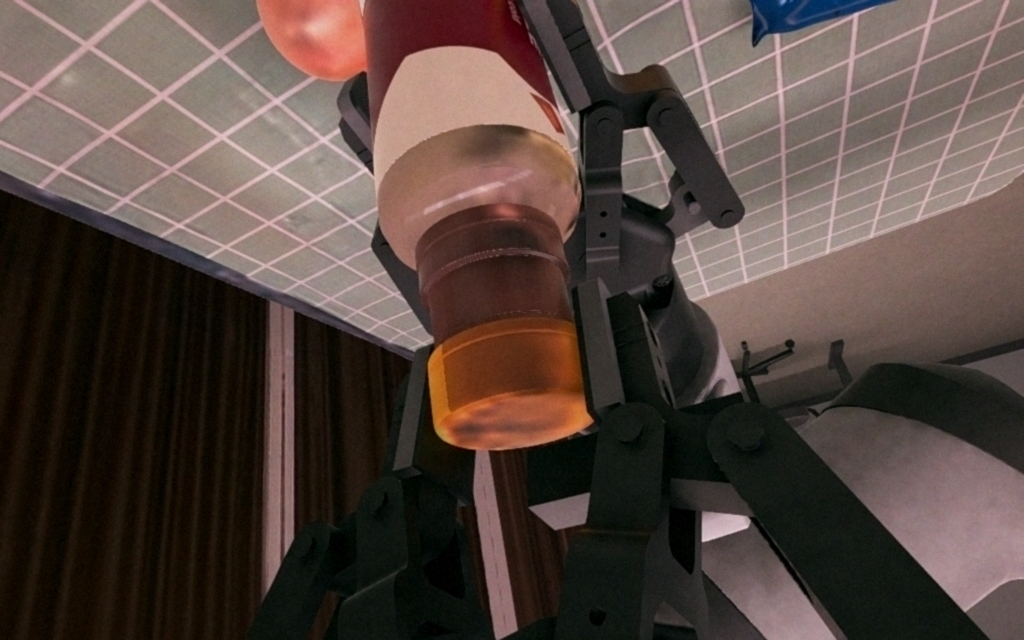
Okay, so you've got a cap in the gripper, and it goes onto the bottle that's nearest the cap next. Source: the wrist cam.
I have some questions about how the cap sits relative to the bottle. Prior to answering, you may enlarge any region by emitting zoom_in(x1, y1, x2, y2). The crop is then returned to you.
zoom_in(390, 290, 620, 520)
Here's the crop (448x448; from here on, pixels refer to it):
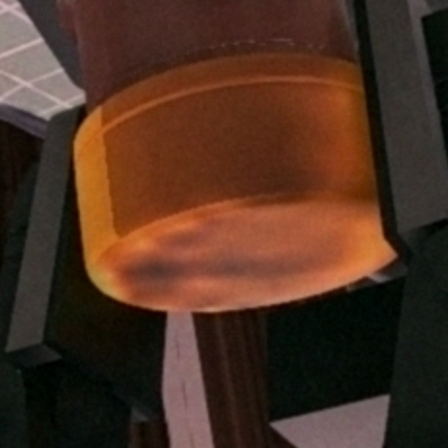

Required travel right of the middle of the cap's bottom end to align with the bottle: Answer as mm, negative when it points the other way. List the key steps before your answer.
Leading end at (236, 134), bottle at (226, 106)
Gap along the axis ≈ 3.8 mm
Pushed straight on, it lands at (230, 105)
Its miss has a component of 4.1 px right
Scale that way ≈ 8.02 px/mm
Offset = 4.1 / 8.02 = 0.5 mm
Answer: -0.5

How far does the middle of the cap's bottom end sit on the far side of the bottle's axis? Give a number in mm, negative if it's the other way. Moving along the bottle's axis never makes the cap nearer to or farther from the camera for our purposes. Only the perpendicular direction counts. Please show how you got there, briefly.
Leading end at (236, 134), bottle at (226, 106)
Gap along the axis ≈ 3.8 mm
Pushed straight on, it lands at (230, 105)
Its miss has a component of 0.1 px to the near side
Scale that way ≈ 3.09 px/mm
Offset = 0.1 / 3.09 = 0.0 mm
Answer: 0.0

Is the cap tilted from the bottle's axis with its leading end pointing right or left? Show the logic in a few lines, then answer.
Leading end at (236, 134)
10 mm back along its center line: (248, 209)
If it were straight, that would be at (251, 211)
The difference has a component of 2.8 px left
At about 8.41 px/mm, that's 2.8 / 8.41 = 0.3 mm
Its rear end leans asin(0.3 / 10) = 2° that way, so its leading end points right
Answer: Right

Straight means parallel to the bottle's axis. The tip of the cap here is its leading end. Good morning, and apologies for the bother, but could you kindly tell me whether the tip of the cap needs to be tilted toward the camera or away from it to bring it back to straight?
Toward

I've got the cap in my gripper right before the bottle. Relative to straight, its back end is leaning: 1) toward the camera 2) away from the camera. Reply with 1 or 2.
1
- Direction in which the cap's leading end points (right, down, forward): [-0.14, -0.86, 0.49]
